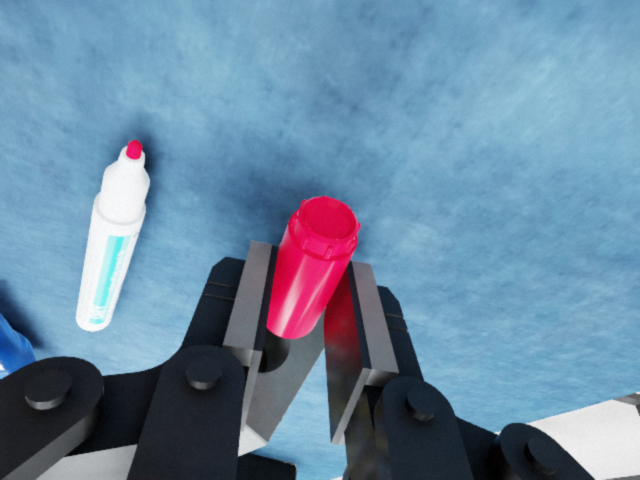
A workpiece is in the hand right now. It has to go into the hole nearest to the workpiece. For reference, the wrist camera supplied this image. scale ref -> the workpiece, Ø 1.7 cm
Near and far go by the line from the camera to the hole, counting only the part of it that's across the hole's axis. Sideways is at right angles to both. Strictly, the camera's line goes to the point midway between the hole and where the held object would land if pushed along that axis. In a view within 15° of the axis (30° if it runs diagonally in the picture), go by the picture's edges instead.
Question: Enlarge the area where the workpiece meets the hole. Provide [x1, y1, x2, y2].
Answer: [200, 140, 470, 410]
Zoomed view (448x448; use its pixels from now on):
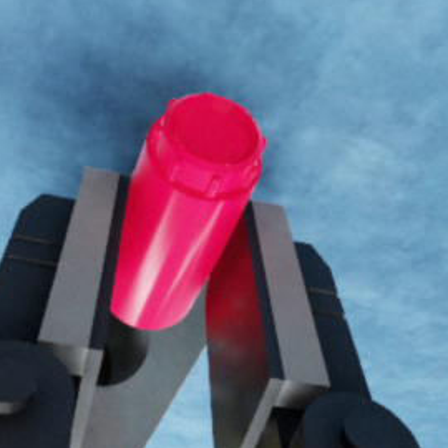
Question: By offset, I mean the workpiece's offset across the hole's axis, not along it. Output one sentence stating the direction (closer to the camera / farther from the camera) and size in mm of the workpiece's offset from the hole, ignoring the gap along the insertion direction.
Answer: The workpiece is 1.8 mm farther from the camera.
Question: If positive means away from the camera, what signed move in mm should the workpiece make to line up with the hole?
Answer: -1.8 mm
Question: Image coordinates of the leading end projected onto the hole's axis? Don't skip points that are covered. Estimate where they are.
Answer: (142, 293)
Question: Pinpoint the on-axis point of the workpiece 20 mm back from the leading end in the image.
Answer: (173, 226)
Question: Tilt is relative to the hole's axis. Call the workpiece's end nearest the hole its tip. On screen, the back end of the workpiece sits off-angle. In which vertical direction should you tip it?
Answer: Down
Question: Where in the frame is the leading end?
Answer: (147, 286)
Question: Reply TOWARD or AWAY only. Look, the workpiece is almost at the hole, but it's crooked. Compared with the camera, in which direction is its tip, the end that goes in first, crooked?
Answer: AWAY
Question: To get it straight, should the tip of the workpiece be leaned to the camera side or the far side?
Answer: Lean it 7.8° to the camera side.
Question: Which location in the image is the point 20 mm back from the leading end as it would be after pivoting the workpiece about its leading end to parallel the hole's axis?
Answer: (203, 237)
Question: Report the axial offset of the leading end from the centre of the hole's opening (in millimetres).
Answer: 19.3
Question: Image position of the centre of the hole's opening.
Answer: (100, 331)
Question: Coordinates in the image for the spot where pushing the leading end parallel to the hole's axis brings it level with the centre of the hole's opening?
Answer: (105, 324)
